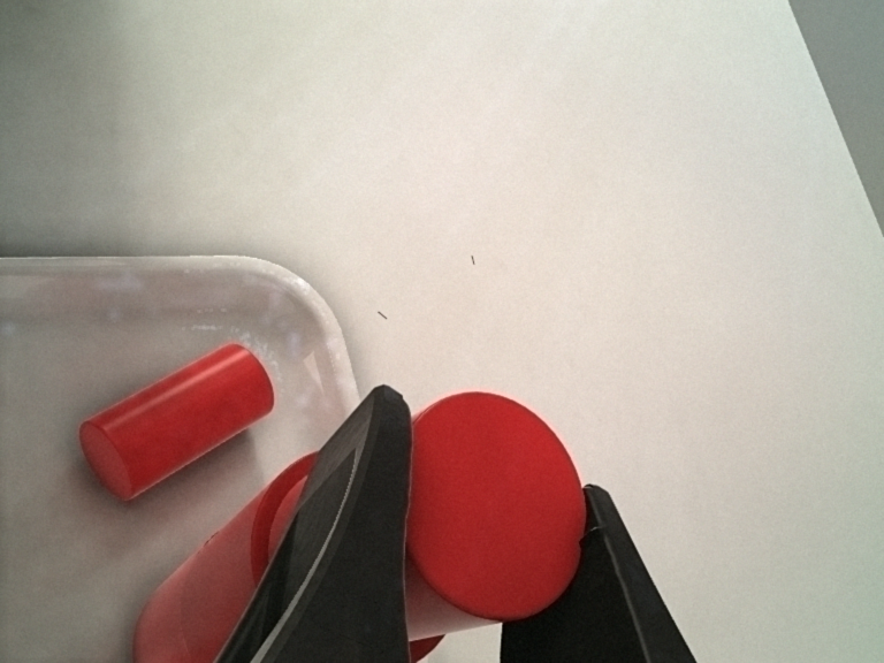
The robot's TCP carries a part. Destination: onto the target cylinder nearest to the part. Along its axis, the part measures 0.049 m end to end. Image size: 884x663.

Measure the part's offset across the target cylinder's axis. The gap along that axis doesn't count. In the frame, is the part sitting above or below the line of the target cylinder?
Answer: Below
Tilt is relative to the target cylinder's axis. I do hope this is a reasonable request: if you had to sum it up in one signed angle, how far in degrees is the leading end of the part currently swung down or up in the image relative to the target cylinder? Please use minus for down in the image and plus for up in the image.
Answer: +5°
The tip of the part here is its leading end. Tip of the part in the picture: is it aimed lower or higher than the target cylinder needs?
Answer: higher
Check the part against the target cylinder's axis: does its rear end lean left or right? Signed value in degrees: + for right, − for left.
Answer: +2
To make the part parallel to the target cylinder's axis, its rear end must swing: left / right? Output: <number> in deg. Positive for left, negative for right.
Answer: +2
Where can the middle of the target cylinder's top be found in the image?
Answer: [363, 554]
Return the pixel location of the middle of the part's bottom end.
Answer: [354, 554]
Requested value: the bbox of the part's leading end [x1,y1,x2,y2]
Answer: [267, 463, 434, 650]
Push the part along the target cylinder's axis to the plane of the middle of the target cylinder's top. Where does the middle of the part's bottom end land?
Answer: [349, 557]
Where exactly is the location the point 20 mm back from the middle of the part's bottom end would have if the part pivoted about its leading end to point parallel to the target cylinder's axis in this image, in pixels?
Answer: [400, 523]
